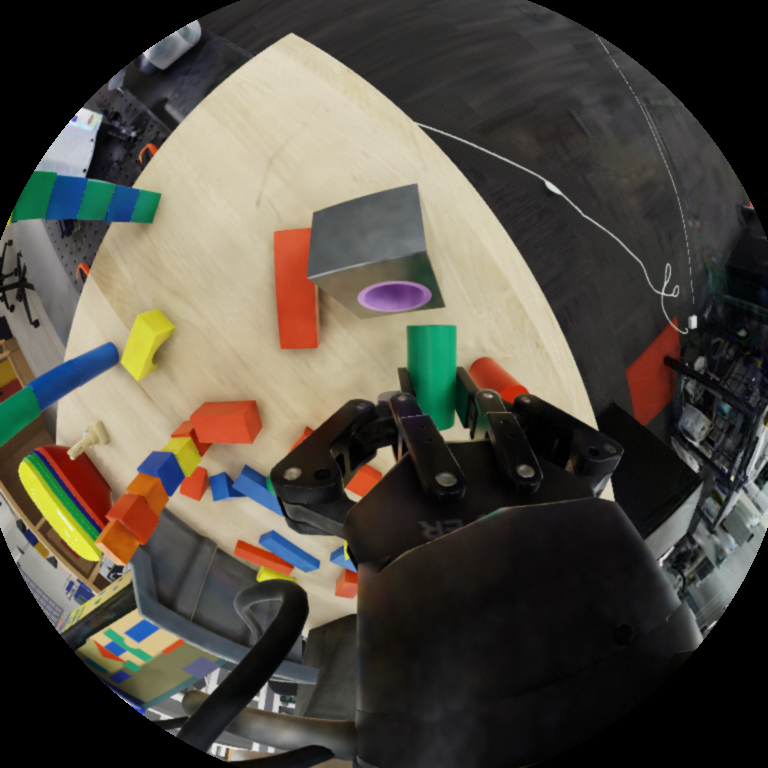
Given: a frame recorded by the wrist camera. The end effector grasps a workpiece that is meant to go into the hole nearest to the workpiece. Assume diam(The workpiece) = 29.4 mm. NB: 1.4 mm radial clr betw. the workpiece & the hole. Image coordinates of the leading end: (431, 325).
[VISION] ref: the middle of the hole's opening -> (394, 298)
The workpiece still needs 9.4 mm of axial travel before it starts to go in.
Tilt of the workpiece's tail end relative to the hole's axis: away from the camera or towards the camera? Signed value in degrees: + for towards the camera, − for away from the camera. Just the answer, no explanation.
-19.6
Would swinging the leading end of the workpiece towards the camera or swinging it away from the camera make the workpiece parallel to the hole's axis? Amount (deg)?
away, 19.6°
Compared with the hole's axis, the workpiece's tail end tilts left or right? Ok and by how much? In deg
left, 2.9°
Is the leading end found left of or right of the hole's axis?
right
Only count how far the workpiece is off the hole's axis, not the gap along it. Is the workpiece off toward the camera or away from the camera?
away from the camera
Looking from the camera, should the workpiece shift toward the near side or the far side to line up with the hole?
Near side
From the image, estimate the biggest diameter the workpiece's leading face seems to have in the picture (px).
51 px
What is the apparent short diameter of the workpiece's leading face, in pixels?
1 px
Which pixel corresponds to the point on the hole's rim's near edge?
(391, 284)
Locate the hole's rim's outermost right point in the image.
(425, 296)
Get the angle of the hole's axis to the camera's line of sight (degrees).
65.5°
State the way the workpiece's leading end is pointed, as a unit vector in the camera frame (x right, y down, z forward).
[-0.03, -0.98, -0.22]
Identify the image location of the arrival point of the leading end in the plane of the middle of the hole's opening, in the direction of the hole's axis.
(430, 310)
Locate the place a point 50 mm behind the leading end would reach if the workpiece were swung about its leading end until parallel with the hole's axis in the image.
(437, 412)
